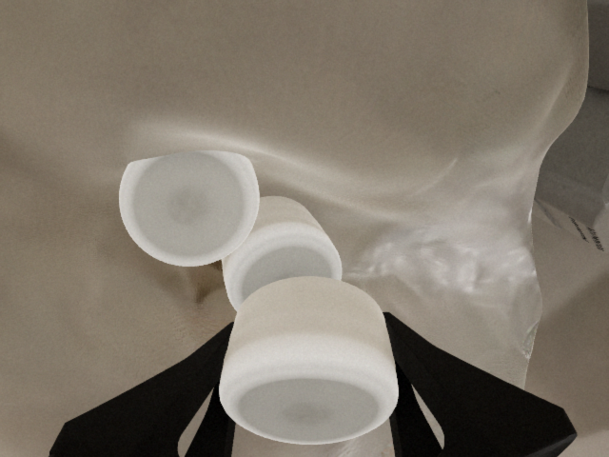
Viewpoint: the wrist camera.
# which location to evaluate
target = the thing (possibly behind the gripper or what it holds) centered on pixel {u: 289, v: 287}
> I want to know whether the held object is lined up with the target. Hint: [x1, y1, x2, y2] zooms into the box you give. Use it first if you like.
[140, 110, 470, 440]
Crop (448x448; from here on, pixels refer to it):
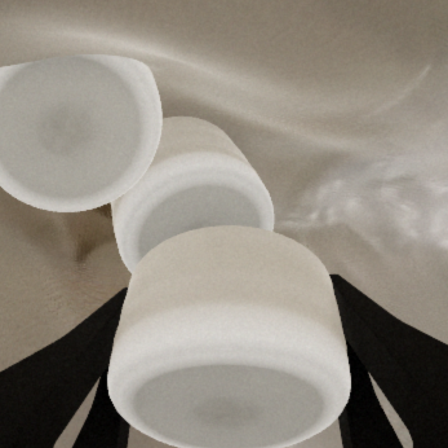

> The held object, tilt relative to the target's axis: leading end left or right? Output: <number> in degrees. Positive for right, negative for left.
18

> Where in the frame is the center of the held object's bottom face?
[230, 307]

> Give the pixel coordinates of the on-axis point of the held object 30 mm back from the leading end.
[228, 408]

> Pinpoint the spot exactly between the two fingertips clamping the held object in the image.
[230, 300]

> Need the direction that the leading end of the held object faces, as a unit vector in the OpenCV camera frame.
[0.03, -0.47, 0.88]

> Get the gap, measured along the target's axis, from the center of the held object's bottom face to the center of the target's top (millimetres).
30 mm

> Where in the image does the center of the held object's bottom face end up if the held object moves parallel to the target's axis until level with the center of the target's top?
[200, 239]

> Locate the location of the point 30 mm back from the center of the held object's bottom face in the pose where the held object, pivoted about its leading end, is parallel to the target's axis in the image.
[274, 400]
